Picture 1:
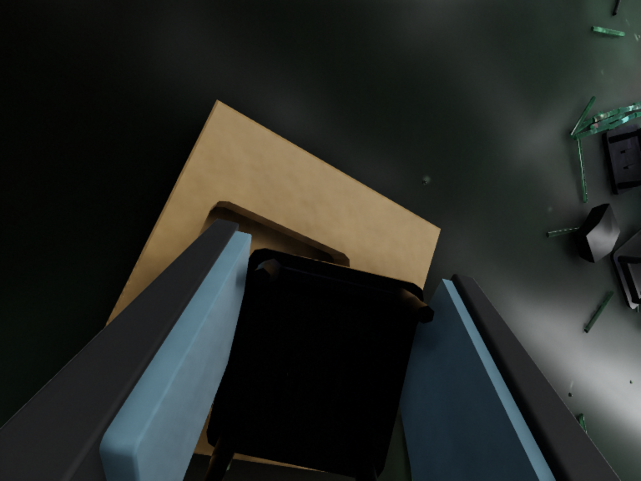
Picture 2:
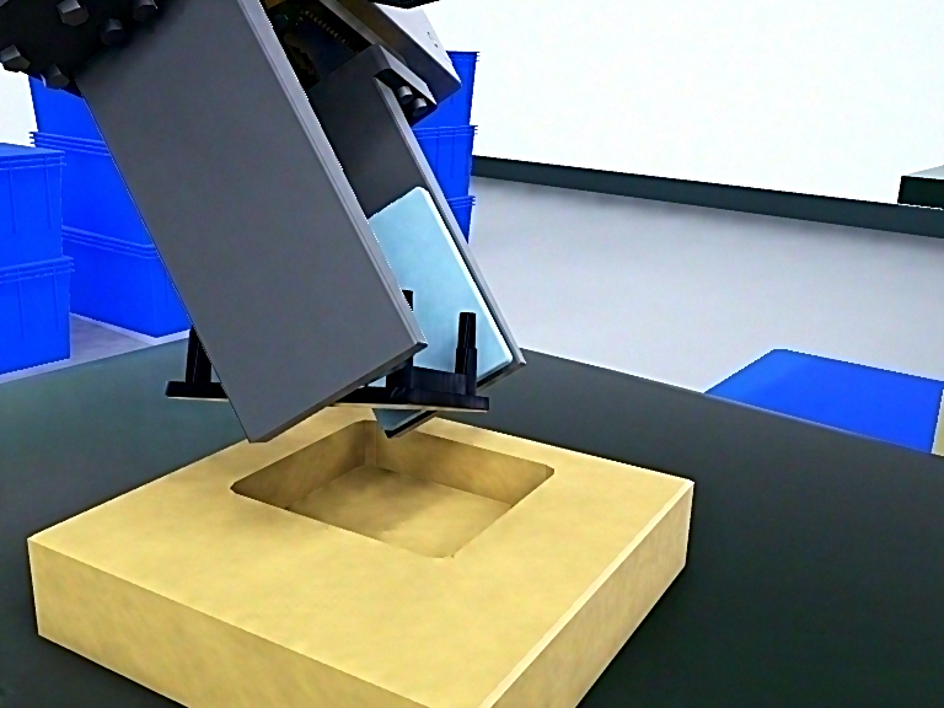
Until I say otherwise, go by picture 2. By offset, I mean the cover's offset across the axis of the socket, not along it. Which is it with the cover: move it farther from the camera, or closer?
Move it farther from the camera, 6.7 mm.
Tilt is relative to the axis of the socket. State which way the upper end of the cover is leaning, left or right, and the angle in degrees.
Right, 3 degrees
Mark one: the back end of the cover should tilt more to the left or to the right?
left
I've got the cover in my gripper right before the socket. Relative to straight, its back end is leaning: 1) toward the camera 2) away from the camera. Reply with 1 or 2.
2
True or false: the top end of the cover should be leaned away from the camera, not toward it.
False
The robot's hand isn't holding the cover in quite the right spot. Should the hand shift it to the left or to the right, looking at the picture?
It should shift it to the right.
